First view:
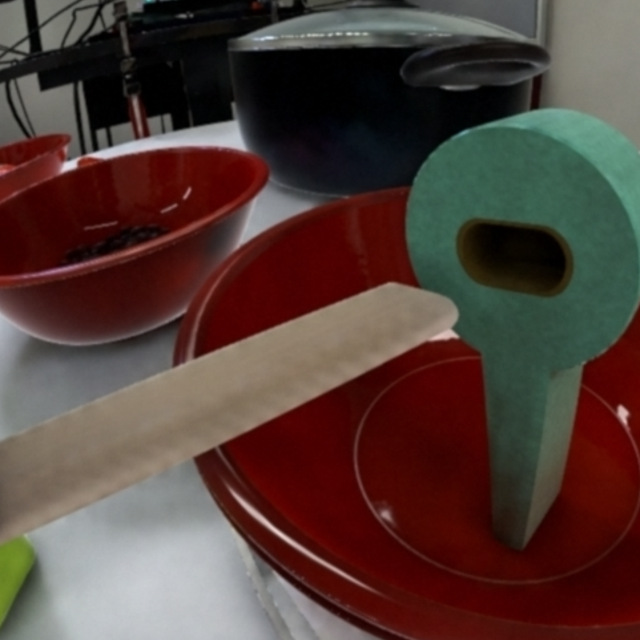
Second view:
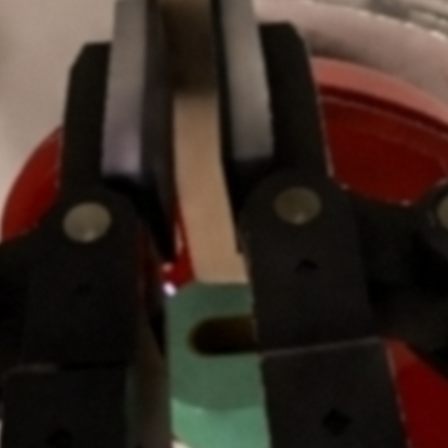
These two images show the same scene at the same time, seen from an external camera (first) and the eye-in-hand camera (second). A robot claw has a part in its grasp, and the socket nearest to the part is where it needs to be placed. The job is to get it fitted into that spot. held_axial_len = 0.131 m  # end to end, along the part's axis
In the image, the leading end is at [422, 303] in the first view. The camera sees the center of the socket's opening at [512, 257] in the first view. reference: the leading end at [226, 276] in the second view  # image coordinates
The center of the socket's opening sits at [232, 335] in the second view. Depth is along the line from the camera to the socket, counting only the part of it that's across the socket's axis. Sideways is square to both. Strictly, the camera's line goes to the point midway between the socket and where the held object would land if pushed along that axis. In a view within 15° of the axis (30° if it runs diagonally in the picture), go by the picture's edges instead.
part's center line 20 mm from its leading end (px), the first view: [300, 355]
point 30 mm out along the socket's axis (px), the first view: [404, 345]
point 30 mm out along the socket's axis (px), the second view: [205, 246]
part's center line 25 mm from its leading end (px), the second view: [214, 201]
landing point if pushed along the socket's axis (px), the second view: [244, 338]
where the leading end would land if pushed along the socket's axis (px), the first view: [496, 248]
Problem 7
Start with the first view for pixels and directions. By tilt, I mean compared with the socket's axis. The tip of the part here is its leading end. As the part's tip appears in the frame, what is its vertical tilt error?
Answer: Tip tilted down
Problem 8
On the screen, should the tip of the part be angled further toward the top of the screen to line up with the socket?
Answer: Yes
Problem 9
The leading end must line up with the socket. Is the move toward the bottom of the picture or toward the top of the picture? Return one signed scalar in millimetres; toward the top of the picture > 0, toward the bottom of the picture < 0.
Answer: -2.8
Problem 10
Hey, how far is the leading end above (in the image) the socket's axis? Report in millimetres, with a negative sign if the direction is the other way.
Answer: 2.8
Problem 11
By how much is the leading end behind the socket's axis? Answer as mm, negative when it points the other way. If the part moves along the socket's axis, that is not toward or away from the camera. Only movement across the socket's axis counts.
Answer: 1.3
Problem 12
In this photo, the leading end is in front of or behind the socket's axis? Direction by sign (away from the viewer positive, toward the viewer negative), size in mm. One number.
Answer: 1.3
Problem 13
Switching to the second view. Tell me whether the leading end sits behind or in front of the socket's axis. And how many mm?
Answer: in front, 1.9 mm
